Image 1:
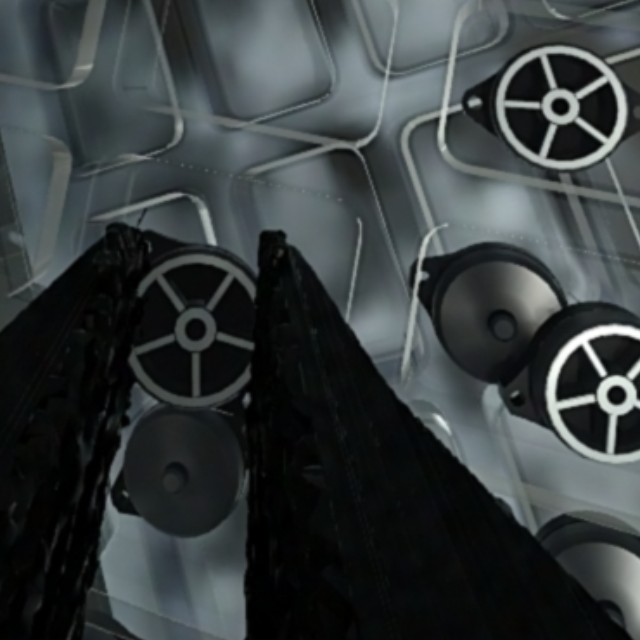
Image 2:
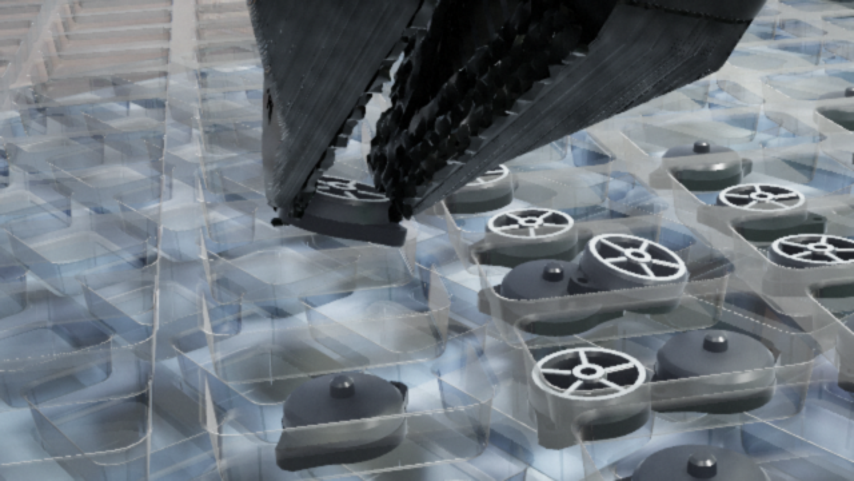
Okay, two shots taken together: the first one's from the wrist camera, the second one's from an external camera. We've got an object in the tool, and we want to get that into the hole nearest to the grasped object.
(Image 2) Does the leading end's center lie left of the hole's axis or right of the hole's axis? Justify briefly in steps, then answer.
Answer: Leading end at (334,224), hole at (323,290)
Gap along the axis ≈ 13.6 mm
Pushed straight in, it lands at (339,298)
Its miss has a component of 16.2 px right
Scale that way ≈ 5.82 px/mm
Offset = 16.2 / 5.82 = 2.8 mm
Final answer: right

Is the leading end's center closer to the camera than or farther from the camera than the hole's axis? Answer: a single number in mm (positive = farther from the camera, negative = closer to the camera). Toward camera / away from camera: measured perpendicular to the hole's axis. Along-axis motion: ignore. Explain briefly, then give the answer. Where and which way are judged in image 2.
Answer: Image 2: leading end at (334,224), hole at (323,290)
Image 1: leading end at (196,319), hole at (213,263)
Let g be the gap along the axis, d the offset away from image 2's camera, and s the offset to the right in image 2
s ≈ 2.8 mm
In image 2 it looks 10.8 mm out along the axis: 0.92 g + 0.39 d = 10.8
In image 1 it looks 5.3 mm out along the axis: 0.31 g - 0.69 d - 0.66 s = 5.3
Solving: g = 13.5 mm, d = -4.3 mm
Final answer: -4.3

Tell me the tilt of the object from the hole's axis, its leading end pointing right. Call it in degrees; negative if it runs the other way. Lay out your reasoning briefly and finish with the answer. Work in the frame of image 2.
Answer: Leading end at (334,224)
10 mm back along its center line: (345,166)
If it were straight, that would be at (330,167)
The difference has a component of 15.5 px right
At about 6.08 px/mm, that's 15.5 / 6.08 = 2.5 mm
Its back end leans asin(2.5 / 10) = 14° that way, so its leading end points left
Final answer: -14

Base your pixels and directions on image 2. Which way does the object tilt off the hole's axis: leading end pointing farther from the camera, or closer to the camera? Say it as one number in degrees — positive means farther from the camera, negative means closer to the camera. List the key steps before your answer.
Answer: If it were straight, the object would be seen about 70° from end-on
It's seen about 78° from end-on
Its back end leans 78 - 70 = 8° farther from the camera, so its leading end points closer to the camera
Final answer: -8
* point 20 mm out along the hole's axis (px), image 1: (169,290)
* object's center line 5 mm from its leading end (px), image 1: (195,326)
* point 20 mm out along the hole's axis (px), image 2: (314,180)
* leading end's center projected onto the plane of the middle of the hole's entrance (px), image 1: (223,297)
